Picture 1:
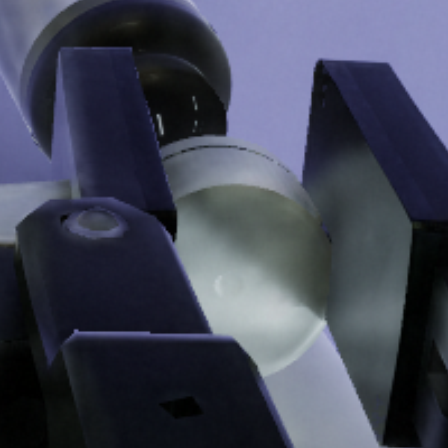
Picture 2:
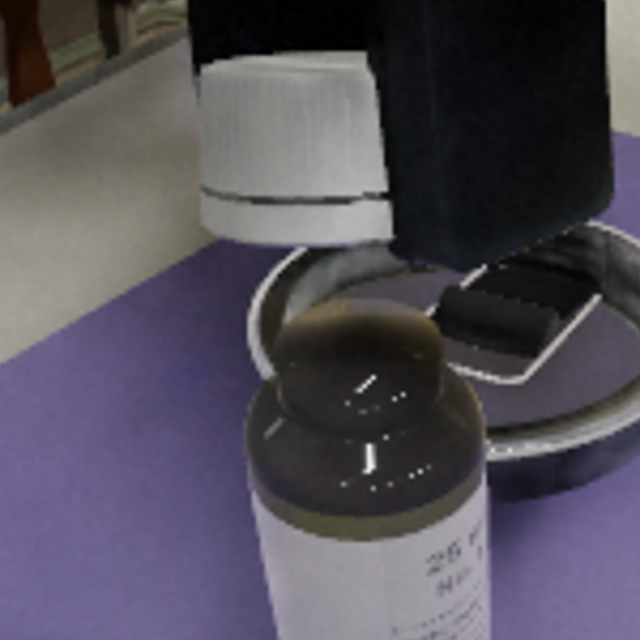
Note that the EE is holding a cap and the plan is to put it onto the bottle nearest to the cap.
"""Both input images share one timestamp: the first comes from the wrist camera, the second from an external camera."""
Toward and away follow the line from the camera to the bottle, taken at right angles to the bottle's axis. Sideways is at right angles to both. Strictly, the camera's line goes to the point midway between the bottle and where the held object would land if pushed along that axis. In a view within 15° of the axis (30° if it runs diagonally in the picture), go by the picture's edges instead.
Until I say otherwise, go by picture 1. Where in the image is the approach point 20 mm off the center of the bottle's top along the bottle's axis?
(220, 237)
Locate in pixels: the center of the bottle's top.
(157, 138)
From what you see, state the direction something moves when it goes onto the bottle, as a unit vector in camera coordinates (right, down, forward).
[-0.18, -0.46, 0.87]
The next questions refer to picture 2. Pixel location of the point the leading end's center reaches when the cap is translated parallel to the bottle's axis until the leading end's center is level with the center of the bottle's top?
(339, 360)
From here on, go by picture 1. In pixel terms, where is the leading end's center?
(207, 233)
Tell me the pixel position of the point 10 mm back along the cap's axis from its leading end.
(223, 272)
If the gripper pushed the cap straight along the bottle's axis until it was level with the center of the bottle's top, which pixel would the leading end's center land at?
(162, 162)
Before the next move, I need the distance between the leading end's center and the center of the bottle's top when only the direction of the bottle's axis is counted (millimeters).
14.7 mm
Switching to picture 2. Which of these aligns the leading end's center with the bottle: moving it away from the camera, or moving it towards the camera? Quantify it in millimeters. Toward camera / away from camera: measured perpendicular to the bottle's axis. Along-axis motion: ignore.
away, 2.6 mm
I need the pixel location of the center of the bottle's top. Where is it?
(357, 343)
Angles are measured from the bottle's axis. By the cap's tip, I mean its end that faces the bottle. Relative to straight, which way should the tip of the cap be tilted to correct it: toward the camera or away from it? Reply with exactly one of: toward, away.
away
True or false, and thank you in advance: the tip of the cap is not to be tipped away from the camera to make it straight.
False
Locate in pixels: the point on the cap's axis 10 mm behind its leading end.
(324, 101)
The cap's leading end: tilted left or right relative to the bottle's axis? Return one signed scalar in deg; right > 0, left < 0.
-1
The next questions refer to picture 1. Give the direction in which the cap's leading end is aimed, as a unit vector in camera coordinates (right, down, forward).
[0.01, -0.29, 0.96]
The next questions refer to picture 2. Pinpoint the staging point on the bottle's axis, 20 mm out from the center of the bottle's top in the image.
(345, 147)
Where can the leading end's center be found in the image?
(328, 218)
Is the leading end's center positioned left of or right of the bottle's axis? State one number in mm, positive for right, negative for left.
-1.8
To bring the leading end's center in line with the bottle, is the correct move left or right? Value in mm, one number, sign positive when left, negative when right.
-1.8
